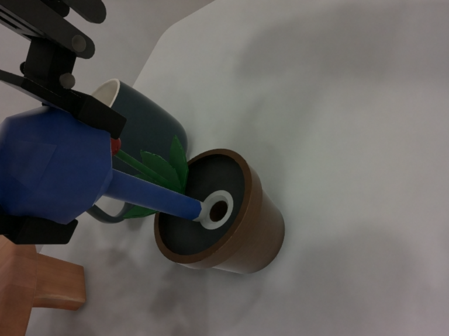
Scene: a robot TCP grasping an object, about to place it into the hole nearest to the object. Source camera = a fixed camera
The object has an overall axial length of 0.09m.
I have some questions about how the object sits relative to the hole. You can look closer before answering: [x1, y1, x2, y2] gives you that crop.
[140, 160, 240, 260]
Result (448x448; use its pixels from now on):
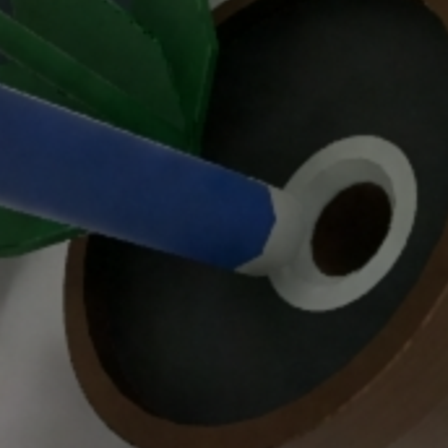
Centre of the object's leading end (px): (277, 234)
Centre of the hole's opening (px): (338, 220)
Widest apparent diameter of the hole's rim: 129 px
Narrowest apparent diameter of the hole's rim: 90 px
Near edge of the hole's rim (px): (378, 245)
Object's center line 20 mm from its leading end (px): (158, 196)
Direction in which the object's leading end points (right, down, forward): [0.56, 0.33, 0.76]
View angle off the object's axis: 40.7 deg
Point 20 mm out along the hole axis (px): (227, 146)
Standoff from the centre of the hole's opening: 3.7 mm
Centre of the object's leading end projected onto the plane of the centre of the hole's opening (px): (296, 246)
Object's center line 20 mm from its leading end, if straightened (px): (159, 161)
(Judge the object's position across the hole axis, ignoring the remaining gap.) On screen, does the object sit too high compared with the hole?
No
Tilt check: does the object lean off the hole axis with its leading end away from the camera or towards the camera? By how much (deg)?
7.4 deg away
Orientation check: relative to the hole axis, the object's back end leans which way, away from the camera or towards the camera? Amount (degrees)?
7.4 deg towards
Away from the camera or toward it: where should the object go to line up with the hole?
Toward it
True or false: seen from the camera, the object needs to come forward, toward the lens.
True
